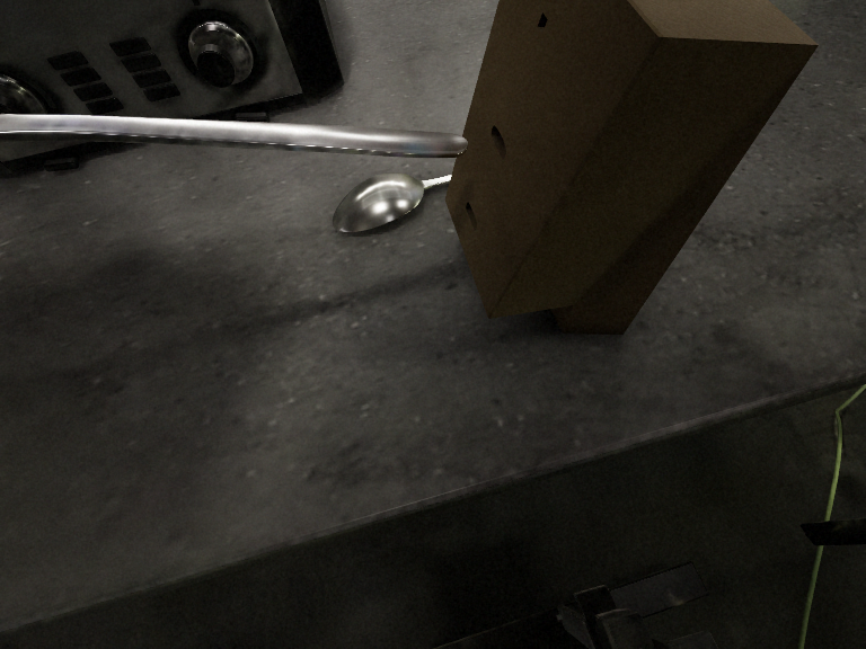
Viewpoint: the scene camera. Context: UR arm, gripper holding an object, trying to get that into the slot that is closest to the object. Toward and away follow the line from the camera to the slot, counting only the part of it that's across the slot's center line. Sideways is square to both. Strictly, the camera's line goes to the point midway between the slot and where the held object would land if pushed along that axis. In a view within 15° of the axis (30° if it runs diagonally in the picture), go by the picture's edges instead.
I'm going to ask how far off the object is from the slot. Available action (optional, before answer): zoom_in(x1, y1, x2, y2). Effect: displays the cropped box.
zoom_in(340, 50, 530, 240)
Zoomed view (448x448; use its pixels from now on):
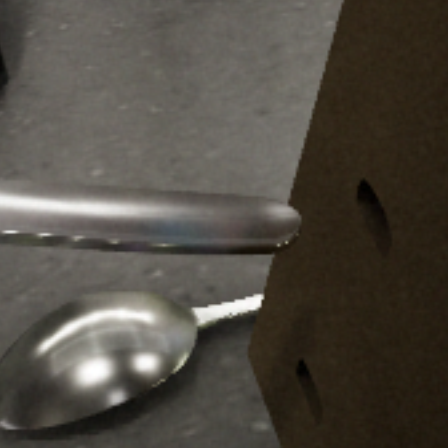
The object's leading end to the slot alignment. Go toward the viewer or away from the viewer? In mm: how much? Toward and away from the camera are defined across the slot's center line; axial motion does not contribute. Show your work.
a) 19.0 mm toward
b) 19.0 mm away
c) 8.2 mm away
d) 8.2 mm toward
Leading end at (297, 221), slot at (374, 216)
Gap along the axis ≈ 8.0 mm
Pushed straight in, it lands at (348, 219)
Its miss has a component of 25.5 px away from the viewer
Scale that way ≈ 3.11 px/mm
Offset = 25.5 / 3.11 = 8.2 mm
So: d
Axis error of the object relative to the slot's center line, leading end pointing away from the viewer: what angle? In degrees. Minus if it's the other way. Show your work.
Leading end at (297, 221)
30 mm back along its center line: (98, 216)
If it were straight, that would be at (92, 228)
The difference has a component of 5.4 px toward the viewer
At about 1.49 px/mm, that's 5.4 / 1.49 = 3.6 mm
Its back end leans asin(3.6 / 30) = 7° that way, so its leading end points away from the viewer
So: 7
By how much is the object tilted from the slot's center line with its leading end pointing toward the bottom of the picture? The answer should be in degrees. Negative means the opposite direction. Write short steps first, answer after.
Leading end at (297, 221)
30 mm back along its center line: (98, 216)
If it were straight, that would be at (92, 228)
The difference has a component of 11.3 px toward the top of the picture
At about 8.2 px/mm, that's 11.3 / 8.2 = 1.4 mm
Its back end leans asin(1.4 / 30) = 3° that way, so its leading end points toward the bottom of the picture
So: 3
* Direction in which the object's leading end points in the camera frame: [0.91, -0.16, 0.39]
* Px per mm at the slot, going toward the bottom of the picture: 7.9
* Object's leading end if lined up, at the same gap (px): (321, 218)
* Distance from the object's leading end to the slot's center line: 8.2 mm
